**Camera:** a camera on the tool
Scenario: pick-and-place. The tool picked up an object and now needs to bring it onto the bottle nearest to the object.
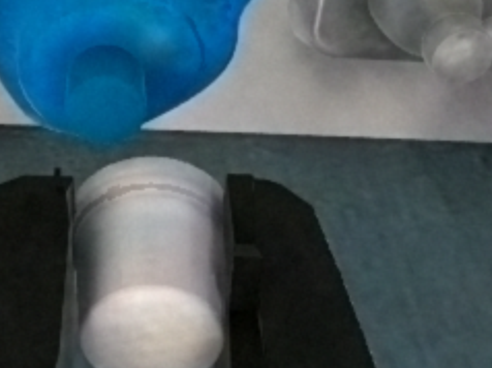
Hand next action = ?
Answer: Shift the object 7.1 mm left and 4.2 mm away from the camera. Then slide it straight on.
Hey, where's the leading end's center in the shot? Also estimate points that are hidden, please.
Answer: x=150, y=221
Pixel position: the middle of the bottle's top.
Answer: x=105, y=112
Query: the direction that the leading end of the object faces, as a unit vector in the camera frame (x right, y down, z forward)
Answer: [0.03, -0.58, 0.81]
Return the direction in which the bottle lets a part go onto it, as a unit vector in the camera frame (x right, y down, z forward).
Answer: [0.00, -0.58, 0.82]
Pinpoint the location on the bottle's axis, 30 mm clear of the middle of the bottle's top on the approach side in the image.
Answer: x=104, y=212
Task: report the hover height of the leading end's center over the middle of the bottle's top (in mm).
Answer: 37.6 mm
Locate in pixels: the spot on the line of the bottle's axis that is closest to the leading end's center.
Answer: x=104, y=243
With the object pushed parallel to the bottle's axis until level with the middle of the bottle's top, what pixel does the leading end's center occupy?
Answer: x=142, y=92
